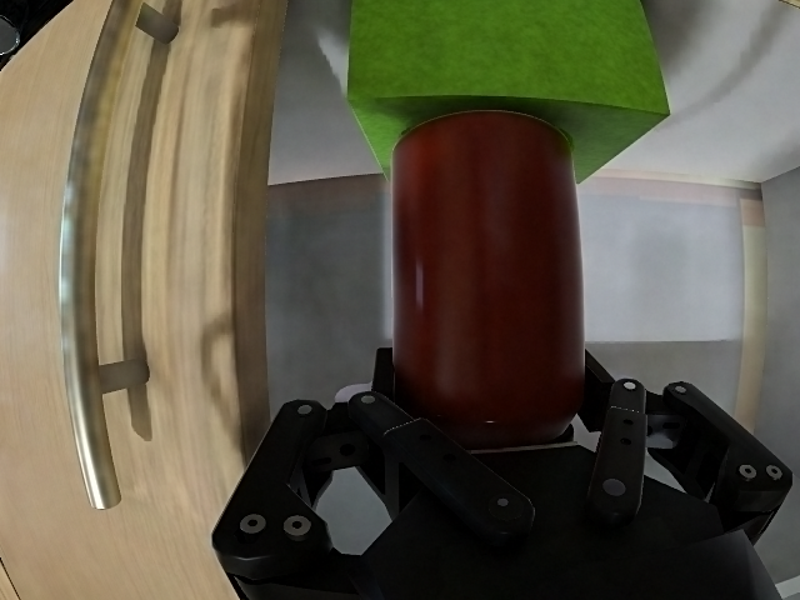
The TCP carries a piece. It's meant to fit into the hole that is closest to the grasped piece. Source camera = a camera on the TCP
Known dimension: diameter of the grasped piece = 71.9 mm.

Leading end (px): (480, 149)
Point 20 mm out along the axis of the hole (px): (491, 193)
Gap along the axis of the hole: 5.6 mm
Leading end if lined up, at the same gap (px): (490, 162)
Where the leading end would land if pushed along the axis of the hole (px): (480, 136)
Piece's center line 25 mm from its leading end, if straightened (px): (483, 209)
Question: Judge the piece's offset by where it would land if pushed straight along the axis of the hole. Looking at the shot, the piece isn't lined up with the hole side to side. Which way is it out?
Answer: Left
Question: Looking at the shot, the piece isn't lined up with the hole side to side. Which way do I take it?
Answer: Right
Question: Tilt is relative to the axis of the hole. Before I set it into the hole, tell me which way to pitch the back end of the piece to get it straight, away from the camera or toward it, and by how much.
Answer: Away from the camera by 4.1°
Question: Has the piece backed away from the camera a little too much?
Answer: No
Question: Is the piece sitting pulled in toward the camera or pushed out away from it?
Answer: Pulled in toward the camera, 17.4 mm.
